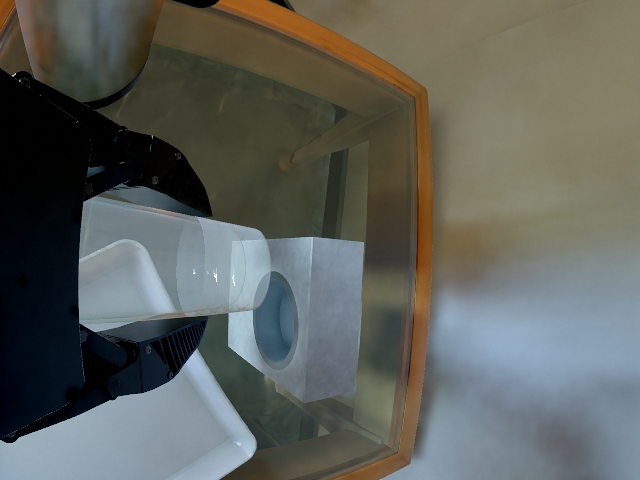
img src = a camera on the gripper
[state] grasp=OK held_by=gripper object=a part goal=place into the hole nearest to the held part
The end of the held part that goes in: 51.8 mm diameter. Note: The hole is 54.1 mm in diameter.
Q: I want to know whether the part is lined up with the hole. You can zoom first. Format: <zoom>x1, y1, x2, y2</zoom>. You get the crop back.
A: <zoom>0, 90, 390, 480</zoom>
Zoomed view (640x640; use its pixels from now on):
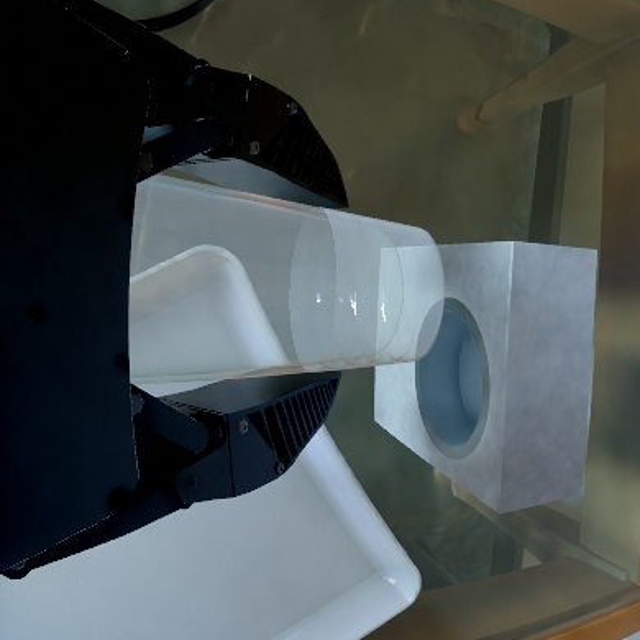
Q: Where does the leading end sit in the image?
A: [412, 294]
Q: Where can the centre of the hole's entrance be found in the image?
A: [447, 378]
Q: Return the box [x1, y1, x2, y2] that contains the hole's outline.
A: [419, 310, 482, 447]
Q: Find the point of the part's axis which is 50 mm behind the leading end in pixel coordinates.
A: [278, 287]
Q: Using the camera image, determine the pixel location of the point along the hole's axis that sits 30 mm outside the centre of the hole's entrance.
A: [374, 381]
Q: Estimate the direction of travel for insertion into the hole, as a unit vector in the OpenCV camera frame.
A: [0.82, 0.08, 0.57]
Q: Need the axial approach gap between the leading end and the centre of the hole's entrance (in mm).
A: 17.6 mm
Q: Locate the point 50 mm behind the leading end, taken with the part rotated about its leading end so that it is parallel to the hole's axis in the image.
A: [276, 287]
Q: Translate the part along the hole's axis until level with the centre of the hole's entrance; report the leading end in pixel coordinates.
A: [455, 296]
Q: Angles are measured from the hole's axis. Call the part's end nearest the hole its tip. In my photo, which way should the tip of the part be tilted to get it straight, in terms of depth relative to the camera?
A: Toward the camera
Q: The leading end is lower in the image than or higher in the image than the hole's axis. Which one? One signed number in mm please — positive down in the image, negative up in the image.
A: -32.0
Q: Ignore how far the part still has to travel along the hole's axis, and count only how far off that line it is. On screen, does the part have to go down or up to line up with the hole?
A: Down
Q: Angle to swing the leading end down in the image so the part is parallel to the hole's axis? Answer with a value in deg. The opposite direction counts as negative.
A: 0
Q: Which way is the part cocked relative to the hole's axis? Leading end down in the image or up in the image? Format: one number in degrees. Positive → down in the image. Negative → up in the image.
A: 0
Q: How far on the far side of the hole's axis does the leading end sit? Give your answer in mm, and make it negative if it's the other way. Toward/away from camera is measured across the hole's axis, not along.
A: -7.6
